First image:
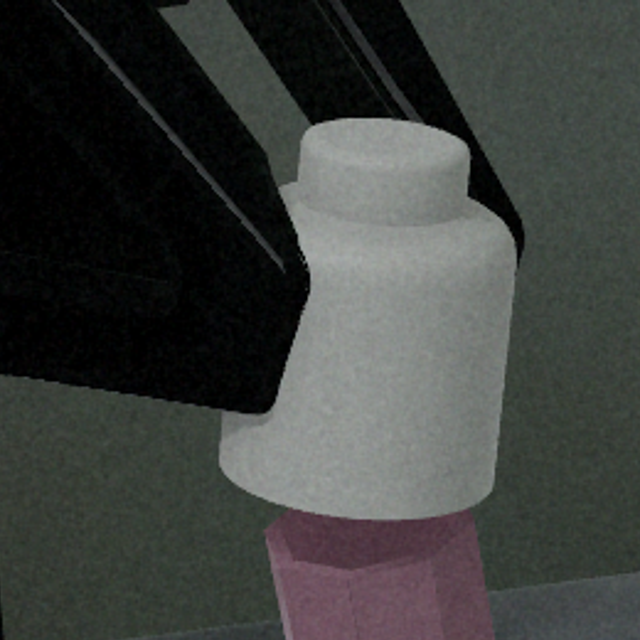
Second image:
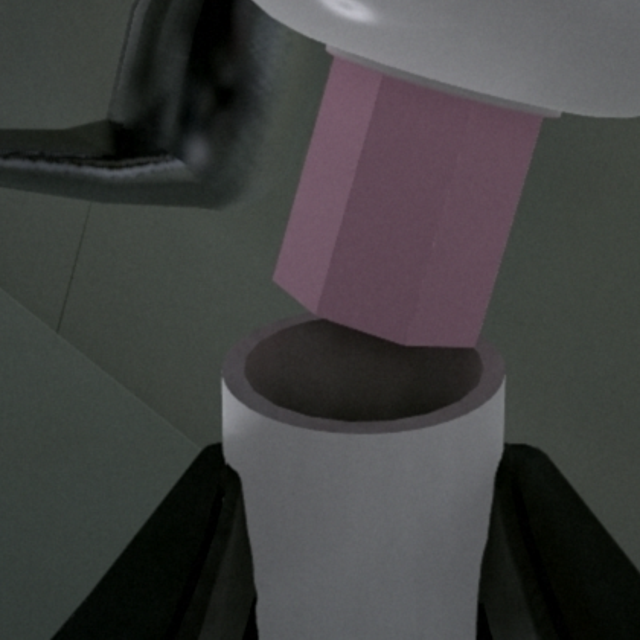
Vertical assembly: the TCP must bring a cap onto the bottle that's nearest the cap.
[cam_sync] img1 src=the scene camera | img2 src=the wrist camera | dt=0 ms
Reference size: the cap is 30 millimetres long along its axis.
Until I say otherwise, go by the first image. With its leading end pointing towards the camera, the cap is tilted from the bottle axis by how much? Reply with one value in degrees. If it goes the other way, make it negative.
6
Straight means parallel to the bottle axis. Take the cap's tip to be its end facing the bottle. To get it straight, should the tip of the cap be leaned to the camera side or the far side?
Lean it 6° to the far side.
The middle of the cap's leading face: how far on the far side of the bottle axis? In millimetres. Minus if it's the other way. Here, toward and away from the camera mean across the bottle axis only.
0.2
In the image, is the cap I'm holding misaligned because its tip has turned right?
No
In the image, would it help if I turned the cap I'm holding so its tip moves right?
Yes
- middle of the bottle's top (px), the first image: (367, 523)
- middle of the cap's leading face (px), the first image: (356, 469)
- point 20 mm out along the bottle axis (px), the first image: (329, 315)
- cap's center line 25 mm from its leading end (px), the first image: (382, 189)
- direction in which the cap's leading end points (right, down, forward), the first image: [-0.09, 0.94, 0.34]
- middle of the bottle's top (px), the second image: (380, 303)
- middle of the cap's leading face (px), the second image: (363, 362)
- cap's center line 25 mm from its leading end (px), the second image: (362, 630)
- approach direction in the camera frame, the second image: [0.27, -0.96, -0.07]
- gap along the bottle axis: 5.2 mm
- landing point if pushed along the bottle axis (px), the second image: (380, 303)
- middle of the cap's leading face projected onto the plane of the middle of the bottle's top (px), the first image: (366, 523)
